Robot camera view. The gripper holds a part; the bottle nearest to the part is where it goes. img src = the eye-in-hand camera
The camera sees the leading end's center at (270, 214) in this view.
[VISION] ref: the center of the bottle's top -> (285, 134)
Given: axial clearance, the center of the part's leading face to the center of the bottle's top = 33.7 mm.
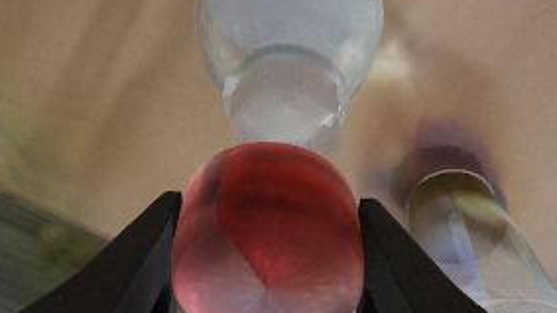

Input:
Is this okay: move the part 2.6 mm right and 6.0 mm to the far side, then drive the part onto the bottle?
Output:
Yes. It's already straight, so go ahead.
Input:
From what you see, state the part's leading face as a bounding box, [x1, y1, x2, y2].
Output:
[182, 141, 358, 278]
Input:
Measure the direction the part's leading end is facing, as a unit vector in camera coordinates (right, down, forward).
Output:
[0.02, -0.48, 0.88]
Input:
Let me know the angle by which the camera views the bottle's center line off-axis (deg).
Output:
35°
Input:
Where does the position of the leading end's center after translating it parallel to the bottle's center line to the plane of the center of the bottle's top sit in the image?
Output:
(274, 112)
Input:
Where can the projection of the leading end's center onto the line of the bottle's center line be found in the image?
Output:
(283, 239)
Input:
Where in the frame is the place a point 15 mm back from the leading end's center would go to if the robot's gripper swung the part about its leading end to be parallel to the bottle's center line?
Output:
(267, 278)
